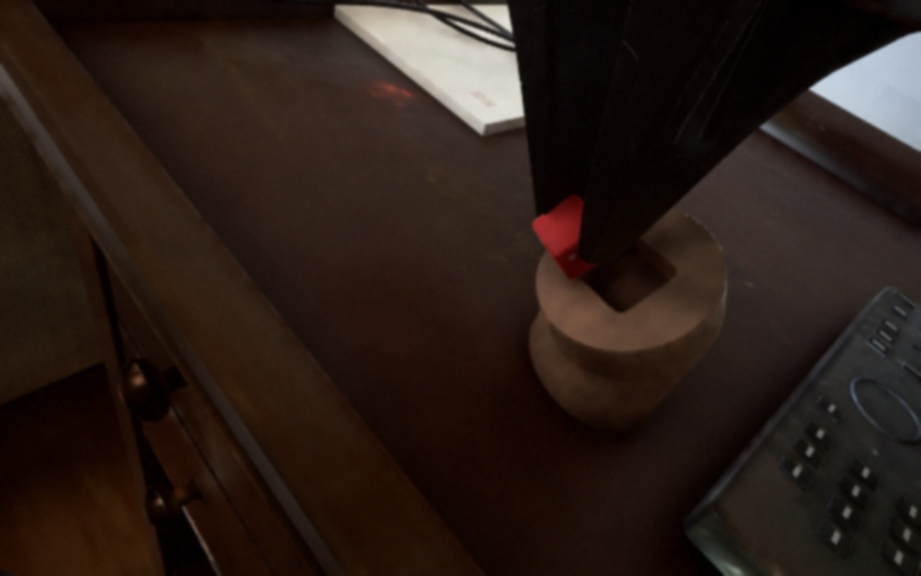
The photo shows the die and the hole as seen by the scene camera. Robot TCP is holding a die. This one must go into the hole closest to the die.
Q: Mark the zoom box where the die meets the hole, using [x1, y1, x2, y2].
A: [430, 100, 760, 430]
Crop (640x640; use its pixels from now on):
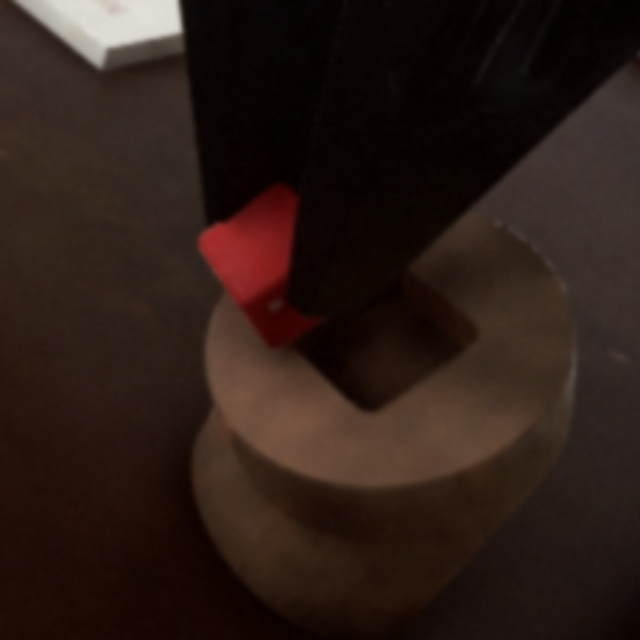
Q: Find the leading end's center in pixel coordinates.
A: (293, 293)
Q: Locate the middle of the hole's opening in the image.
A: (378, 332)
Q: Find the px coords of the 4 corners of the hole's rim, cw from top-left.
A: (277, 331), (388, 254), (488, 333), (367, 418)
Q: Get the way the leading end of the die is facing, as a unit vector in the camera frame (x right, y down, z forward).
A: [0.47, 0.44, 0.77]
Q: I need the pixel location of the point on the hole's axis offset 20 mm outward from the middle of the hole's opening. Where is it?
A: (360, 232)
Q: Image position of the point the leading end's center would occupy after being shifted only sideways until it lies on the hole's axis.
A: (377, 324)
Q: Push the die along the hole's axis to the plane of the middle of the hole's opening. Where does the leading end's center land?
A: (295, 301)
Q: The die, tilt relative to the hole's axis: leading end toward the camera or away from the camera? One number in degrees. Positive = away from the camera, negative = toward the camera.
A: 6
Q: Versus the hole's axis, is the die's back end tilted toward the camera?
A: yes
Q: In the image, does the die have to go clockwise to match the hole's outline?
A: No.
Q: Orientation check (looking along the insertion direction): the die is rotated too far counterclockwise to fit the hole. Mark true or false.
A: False
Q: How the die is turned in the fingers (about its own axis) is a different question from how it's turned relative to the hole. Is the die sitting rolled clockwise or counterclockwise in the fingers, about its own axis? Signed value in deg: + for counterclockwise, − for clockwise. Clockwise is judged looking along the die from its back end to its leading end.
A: -11
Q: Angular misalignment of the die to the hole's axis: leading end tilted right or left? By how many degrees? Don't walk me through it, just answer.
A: right, 9°
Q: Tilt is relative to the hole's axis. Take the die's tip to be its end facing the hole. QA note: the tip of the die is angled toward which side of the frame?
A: Right
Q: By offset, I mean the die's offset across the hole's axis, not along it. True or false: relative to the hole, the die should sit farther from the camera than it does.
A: False
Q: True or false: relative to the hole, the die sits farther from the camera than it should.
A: True
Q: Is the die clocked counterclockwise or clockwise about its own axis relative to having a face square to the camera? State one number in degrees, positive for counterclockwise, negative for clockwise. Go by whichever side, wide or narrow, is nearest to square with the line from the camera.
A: 3
